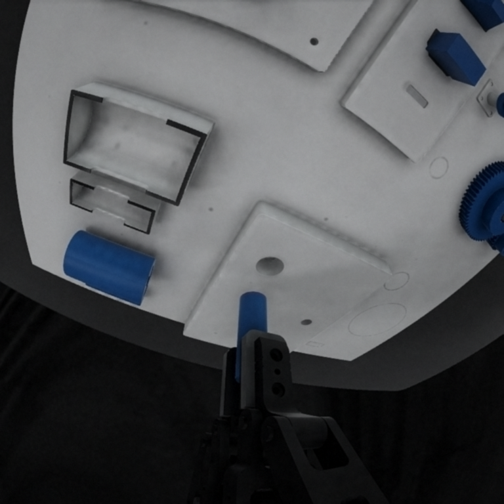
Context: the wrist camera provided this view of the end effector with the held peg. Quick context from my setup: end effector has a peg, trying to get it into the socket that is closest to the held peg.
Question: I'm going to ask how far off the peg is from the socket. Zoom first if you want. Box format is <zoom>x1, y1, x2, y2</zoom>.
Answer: <zoom>190, 240, 300, 350</zoom>
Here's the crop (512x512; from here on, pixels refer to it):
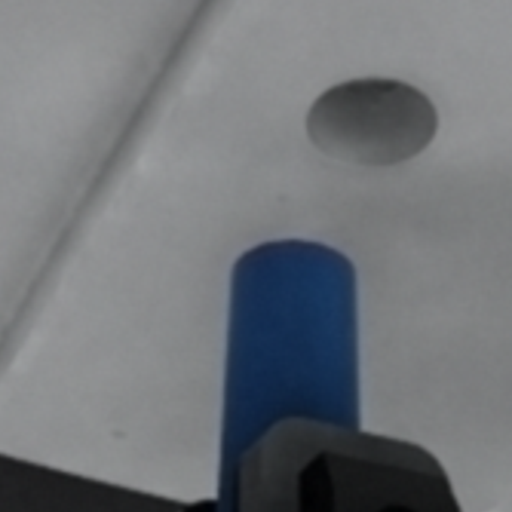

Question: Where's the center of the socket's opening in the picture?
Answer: (371, 125)

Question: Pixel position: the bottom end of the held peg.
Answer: (293, 275)

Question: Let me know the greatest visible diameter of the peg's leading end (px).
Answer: 127 px

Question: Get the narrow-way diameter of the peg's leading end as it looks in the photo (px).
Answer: 74 px

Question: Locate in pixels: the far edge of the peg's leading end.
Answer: (295, 311)

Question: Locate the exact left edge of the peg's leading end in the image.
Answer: (230, 275)

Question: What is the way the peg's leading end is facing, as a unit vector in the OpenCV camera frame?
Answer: [0.02, -0.68, 0.73]

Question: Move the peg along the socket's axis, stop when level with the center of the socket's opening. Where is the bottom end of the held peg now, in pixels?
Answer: (296, 174)

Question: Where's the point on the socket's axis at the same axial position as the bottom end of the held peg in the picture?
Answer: (375, 228)

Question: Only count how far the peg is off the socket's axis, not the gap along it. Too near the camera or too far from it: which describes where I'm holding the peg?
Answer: Too far from it.

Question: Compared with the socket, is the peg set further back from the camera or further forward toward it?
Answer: Further back
